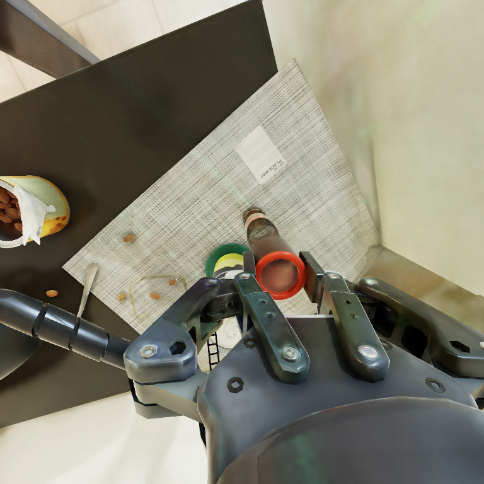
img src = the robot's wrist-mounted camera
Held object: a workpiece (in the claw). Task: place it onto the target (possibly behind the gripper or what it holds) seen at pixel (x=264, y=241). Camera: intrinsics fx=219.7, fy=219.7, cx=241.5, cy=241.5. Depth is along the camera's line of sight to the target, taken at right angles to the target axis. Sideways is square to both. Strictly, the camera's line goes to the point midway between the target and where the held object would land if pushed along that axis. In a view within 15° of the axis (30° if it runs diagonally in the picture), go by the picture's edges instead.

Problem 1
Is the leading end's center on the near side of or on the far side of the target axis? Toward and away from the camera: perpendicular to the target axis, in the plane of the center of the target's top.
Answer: far side

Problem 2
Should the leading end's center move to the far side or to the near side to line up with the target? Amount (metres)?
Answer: near side, 0.0043 m
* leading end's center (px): (271, 257)
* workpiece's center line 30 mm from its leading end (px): (277, 273)
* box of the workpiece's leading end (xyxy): [248, 236, 293, 278]
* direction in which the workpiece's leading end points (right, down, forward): [-0.01, -0.32, 0.95]

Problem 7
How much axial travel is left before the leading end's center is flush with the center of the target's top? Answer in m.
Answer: Unclear from this far: probably 0.0170 to 0.0390 m. A closer look would settle it.
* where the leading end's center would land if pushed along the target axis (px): (266, 245)
